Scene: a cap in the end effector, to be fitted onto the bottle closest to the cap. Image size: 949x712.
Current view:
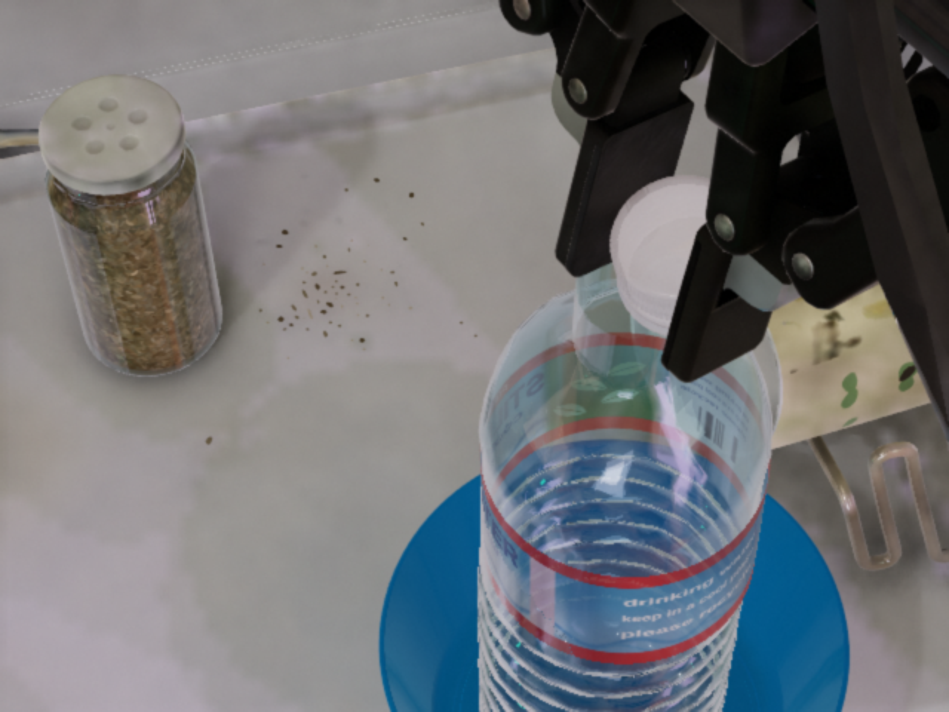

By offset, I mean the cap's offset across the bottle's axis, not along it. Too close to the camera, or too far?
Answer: Too close.
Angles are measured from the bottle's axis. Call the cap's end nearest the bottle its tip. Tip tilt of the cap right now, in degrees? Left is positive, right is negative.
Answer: -10°
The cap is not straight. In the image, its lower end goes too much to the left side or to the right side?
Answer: right
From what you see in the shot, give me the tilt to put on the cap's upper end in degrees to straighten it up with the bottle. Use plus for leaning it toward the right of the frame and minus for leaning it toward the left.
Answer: 10°
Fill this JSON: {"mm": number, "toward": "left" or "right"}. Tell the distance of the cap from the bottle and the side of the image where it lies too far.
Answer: {"mm": 10.0, "toward": "right"}
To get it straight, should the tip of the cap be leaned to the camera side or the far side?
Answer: Lean it 11° to the camera side.
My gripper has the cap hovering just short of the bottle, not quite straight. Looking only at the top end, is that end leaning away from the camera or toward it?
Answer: Toward the camera.
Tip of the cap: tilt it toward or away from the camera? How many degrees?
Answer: Toward, 11°
